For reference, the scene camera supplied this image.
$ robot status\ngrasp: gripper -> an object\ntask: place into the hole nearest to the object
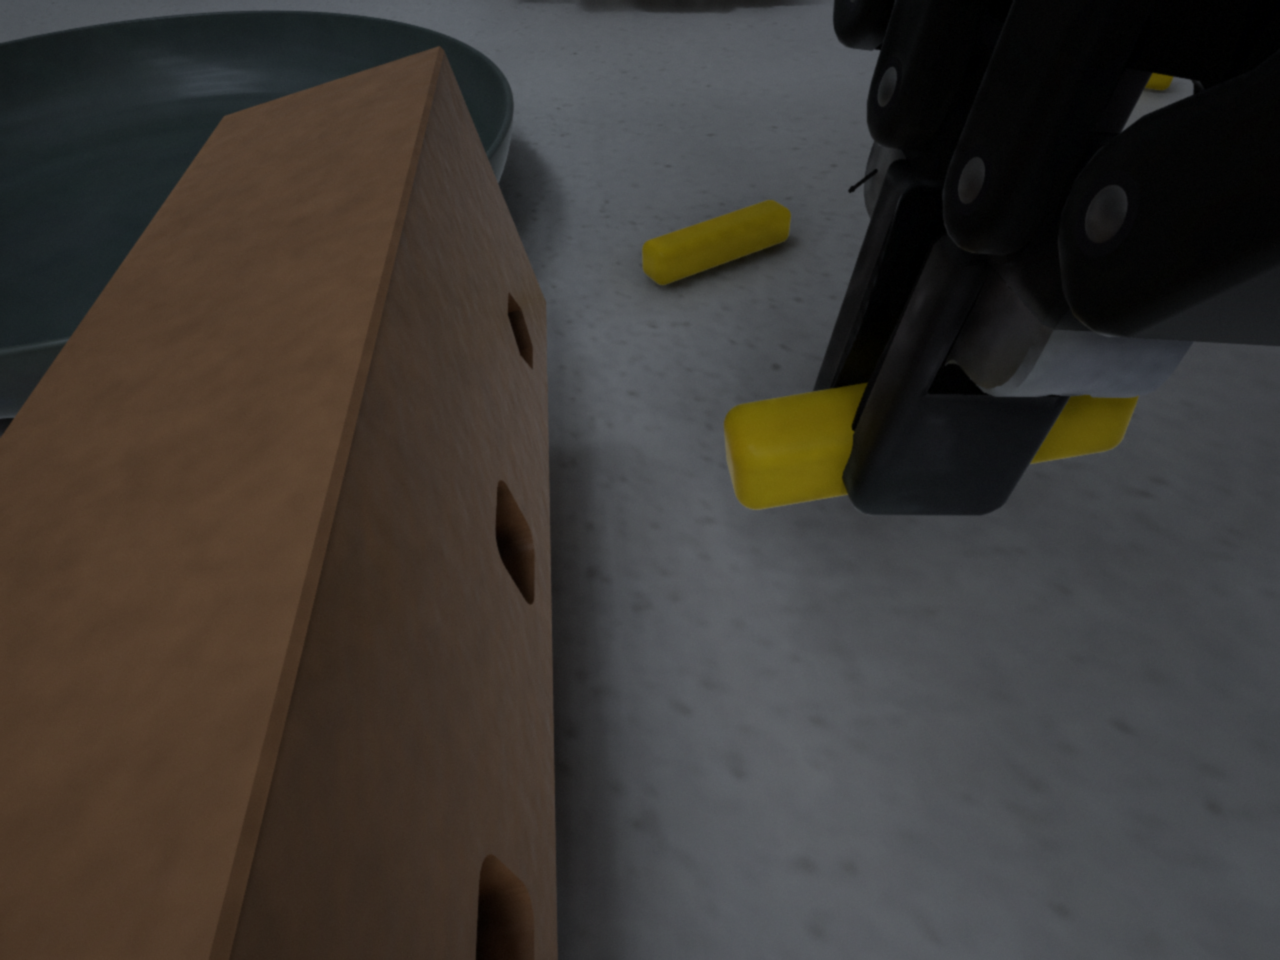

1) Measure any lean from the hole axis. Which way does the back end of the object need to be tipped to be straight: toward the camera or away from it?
The back end needs to be tipped toward the camera.
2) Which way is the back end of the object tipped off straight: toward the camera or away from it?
The back end is tipped away from the camera.
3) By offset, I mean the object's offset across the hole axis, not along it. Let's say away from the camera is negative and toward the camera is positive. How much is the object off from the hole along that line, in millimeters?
-3.5 mm
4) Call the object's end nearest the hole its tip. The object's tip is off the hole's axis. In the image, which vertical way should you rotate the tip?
Down
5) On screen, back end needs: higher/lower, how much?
Higher, 4°
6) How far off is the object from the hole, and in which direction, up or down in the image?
3.8 mm up
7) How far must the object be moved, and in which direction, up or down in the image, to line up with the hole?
3.8 mm down
